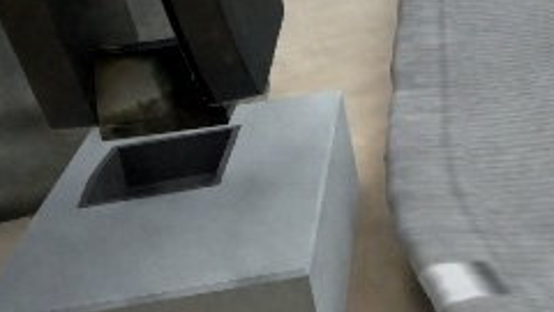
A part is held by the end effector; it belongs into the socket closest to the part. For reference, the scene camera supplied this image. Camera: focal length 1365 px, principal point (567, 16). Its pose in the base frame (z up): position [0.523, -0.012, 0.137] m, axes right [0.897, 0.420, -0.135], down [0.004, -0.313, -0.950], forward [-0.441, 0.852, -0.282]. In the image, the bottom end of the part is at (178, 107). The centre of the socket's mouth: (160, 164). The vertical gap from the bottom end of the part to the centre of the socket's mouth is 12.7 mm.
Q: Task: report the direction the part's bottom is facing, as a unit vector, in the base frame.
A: [-0.01, -0.01, -1.00]

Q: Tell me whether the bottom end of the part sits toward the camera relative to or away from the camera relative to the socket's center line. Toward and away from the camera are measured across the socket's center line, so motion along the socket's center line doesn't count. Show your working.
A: Bottom at (178, 107), socket at (160, 164)
Gap along the axis ≈ 12.7 mm
Pushed straight in, it lands at (198, 192)
Its miss has a component of 35.8 px toward the camera
Scale that way ≈ 2.35 px/mm
Offset = 35.8 / 2.35 = 15.2 mm
Answer: toward

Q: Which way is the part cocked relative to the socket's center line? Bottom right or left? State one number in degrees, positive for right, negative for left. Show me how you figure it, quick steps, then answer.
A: Bottom at (178, 107)
10 mm back along its center line: (164, 38)
If it were straight, that would be at (162, 39)
The difference has a component of 1.4 px right
At about 7.67 px/mm, that's 1.4 / 7.67 = 0.2 mm
Its tail end leans asin(0.2 / 10) = 1° that way, so its bottom points left
Answer: -1

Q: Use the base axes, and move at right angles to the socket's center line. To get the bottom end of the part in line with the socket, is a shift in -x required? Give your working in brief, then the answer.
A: Move right ≈ -4.2 mm, along [0.71, 0.71, 0.00]
Move away from the camera ≈ 15.2 mm, along [-0.71, 0.71, 0.00]
x: -4.2 × 0.71 + 15.2 × -0.71 = -13.8 mm
Answer: yes

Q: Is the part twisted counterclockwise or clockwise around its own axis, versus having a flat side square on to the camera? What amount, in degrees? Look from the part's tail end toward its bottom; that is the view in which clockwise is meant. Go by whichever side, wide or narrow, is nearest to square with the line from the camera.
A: clockwise, 15 deg

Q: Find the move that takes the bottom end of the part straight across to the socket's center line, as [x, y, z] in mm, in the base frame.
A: [-13.7, 7.8, 0.0]

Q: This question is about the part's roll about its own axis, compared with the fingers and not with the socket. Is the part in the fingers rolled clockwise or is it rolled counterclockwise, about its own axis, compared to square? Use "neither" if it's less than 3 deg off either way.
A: counterclockwise

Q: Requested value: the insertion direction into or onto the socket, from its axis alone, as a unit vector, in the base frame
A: [0.00, 0.00, -1.00]
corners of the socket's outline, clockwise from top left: (114, 148), (233, 128), (212, 183), (79, 205)
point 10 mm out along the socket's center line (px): (145, 102)
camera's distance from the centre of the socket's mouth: 21.5 cm
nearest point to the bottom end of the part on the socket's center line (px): (141, 85)
